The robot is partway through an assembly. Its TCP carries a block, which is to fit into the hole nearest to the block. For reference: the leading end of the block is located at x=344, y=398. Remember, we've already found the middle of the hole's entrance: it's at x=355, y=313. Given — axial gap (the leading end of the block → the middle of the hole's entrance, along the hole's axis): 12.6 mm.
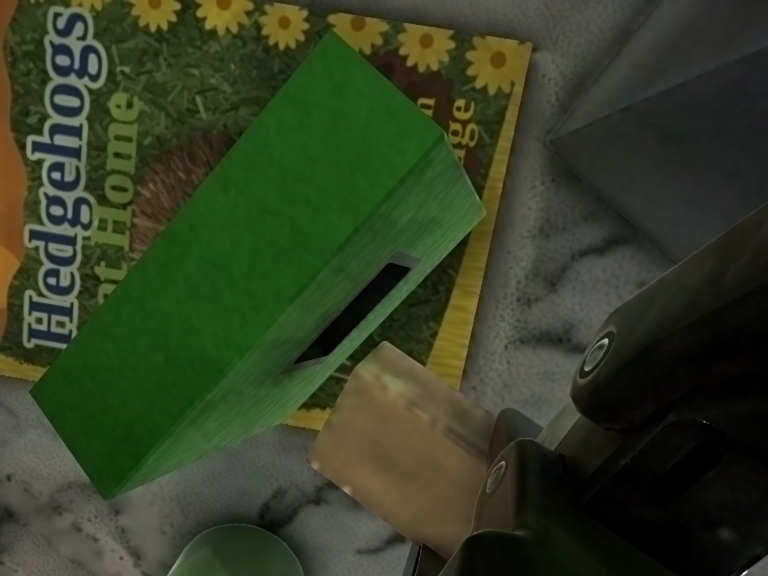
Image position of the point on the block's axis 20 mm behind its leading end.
x=428, y=457
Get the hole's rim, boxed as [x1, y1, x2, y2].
[291, 261, 412, 364]
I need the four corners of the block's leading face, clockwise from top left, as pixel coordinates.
x=354, y=365, x=384, y=338, x=336, y=425, x=302, y=461
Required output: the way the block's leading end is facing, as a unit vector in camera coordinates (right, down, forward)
[-0.83, -0.53, 0.19]
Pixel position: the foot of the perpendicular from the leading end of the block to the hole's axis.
x=394, y=355
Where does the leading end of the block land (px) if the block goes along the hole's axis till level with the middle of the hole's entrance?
x=304, y=353
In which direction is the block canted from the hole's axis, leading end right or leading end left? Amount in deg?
left, 14°
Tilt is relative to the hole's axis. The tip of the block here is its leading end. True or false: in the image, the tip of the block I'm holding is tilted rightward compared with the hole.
False
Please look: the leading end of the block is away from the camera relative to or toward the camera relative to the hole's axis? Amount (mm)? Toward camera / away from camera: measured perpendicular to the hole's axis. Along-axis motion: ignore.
toward, 4.6 mm
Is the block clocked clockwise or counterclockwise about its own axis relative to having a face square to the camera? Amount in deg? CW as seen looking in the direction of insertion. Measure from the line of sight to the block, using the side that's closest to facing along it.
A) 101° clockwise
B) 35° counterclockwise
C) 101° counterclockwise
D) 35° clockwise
B
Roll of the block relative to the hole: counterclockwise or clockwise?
counterclockwise
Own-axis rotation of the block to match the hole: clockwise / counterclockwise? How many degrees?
clockwise, 15°
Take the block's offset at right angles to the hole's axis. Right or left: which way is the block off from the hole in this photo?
It's off to the left.
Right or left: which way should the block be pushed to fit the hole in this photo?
It should be pushed to the right.
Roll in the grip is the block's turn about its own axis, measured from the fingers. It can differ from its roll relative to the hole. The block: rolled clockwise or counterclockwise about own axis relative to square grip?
counterclockwise
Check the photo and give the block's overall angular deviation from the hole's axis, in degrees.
14°
